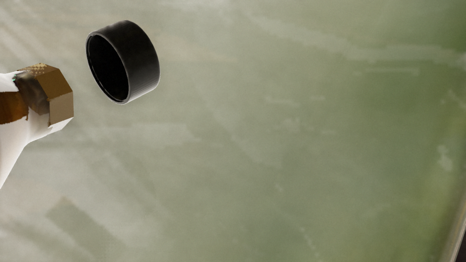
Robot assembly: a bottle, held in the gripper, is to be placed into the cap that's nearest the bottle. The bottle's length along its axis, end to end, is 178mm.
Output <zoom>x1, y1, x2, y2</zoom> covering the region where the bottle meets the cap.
<zoom>0, 0, 190, 190</zoom>
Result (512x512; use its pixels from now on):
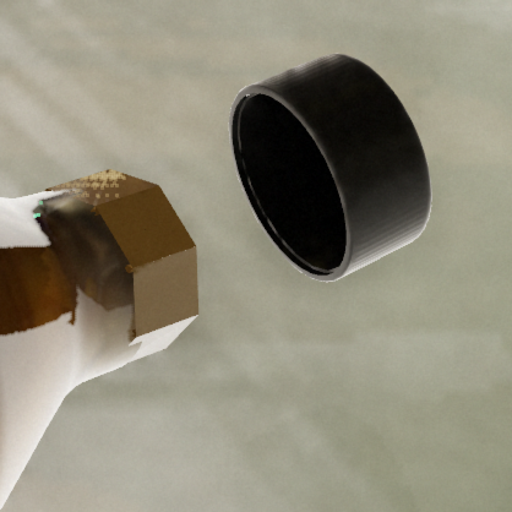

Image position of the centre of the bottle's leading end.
(139, 258)

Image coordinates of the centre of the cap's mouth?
(290, 185)

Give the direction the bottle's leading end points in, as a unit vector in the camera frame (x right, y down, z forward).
[0.63, -0.27, 0.73]

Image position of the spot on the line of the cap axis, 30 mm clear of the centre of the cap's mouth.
(110, 266)

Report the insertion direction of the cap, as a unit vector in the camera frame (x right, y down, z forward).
[0.77, -0.40, 0.50]

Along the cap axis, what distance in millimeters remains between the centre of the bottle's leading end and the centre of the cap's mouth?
25.9 mm

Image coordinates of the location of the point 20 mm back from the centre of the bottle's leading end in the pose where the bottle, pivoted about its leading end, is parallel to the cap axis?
(13, 315)

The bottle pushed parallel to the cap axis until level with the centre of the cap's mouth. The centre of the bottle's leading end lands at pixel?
(293, 189)

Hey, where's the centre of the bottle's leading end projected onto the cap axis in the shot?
(136, 254)

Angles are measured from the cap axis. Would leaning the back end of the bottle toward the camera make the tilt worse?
Yes

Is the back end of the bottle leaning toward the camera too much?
Yes

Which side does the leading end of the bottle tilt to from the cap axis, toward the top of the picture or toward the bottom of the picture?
down

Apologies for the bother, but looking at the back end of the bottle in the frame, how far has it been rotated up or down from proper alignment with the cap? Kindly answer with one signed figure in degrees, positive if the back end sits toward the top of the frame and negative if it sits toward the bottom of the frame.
+5°

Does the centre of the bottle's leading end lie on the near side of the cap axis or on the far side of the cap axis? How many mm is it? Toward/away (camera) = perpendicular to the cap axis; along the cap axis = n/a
near side, 0.4 mm

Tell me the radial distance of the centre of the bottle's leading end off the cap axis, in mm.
0.8 mm
